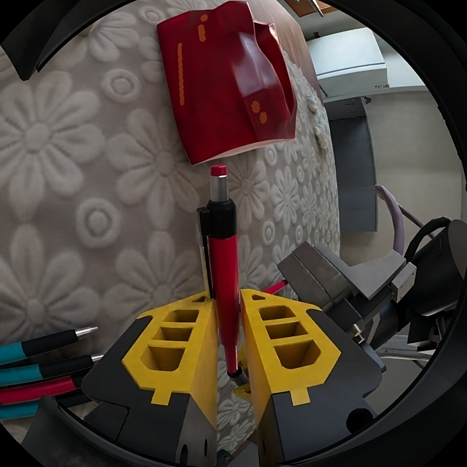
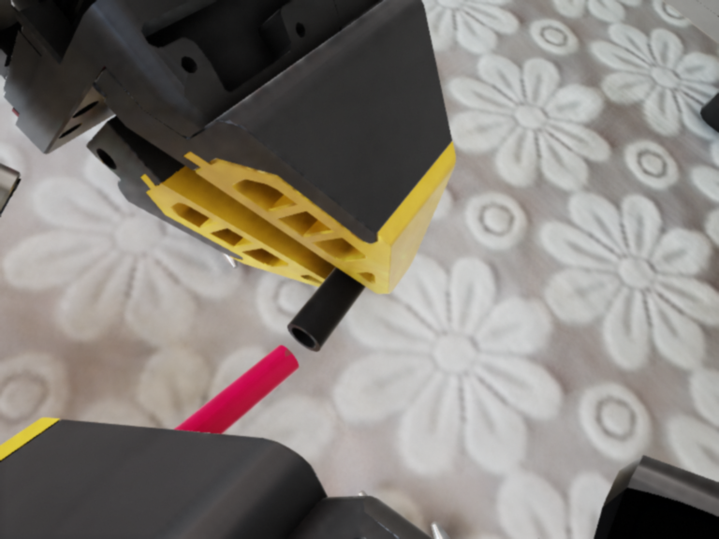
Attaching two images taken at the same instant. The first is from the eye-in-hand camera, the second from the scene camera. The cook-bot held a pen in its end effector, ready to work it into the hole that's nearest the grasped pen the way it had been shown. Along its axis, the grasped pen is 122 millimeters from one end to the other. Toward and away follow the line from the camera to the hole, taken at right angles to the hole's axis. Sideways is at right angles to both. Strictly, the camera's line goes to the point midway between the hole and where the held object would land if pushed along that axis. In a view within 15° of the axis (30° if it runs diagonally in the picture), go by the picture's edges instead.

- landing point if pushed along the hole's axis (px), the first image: (234, 371)

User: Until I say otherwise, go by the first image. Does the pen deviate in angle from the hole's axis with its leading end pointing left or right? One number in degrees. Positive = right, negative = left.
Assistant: -13

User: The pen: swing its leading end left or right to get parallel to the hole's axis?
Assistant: right
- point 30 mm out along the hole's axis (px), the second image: (223, 440)
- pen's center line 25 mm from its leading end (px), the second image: (202, 428)
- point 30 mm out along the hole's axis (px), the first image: (222, 353)
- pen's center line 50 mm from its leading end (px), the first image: (228, 322)
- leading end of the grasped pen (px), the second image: (288, 357)
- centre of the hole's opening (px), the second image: (303, 338)
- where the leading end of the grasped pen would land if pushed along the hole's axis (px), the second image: (303, 338)
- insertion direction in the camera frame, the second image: [0.53, -0.68, 0.51]
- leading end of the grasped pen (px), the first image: (232, 368)
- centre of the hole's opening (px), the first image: (234, 371)
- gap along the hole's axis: 0.0063 m
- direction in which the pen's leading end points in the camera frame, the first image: [0.03, 0.90, 0.43]
